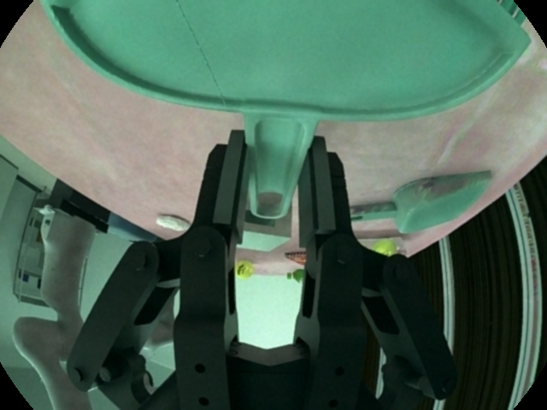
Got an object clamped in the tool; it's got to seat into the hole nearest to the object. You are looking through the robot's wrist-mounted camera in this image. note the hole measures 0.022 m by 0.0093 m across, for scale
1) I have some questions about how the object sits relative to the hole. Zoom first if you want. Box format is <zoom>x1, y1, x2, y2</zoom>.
<zoom>190, 130, 350, 290</zoom>
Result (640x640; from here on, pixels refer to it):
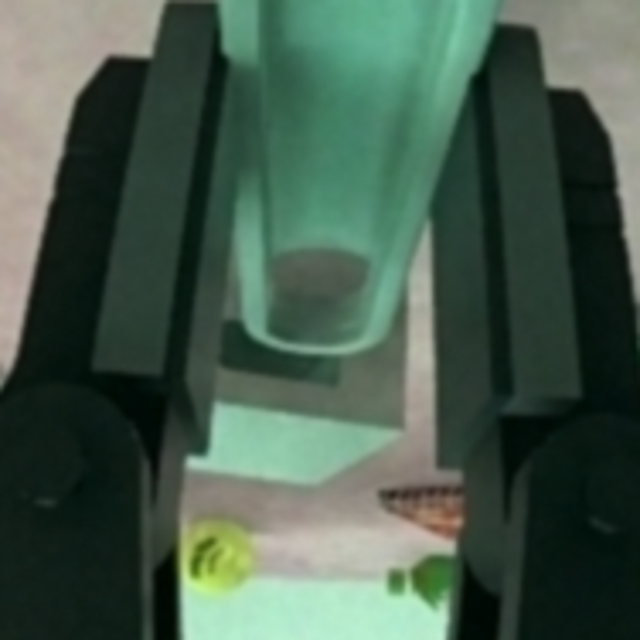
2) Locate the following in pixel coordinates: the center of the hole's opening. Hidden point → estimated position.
[281, 353]
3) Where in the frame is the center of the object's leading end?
[314, 330]
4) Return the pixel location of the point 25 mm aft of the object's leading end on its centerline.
[323, 255]
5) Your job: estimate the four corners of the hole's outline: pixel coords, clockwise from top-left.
[223, 317], [341, 339], [338, 387], [217, 367]
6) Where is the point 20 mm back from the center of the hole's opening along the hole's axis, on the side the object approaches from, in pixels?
[316, 312]
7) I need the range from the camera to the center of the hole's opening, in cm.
15.3 cm
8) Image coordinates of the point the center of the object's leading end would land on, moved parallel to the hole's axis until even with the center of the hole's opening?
[278, 369]
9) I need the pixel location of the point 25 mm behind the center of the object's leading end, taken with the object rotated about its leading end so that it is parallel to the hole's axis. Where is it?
[373, 264]
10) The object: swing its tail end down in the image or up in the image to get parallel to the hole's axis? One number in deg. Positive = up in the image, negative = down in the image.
-2
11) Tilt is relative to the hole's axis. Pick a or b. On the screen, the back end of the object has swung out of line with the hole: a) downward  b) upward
b
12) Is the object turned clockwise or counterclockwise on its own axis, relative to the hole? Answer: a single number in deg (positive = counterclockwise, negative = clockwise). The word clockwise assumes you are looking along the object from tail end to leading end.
+1
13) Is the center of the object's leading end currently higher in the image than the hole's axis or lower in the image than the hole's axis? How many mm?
3.1 mm lower
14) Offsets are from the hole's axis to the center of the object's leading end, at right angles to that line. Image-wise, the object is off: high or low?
Low
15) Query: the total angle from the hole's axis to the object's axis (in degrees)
15
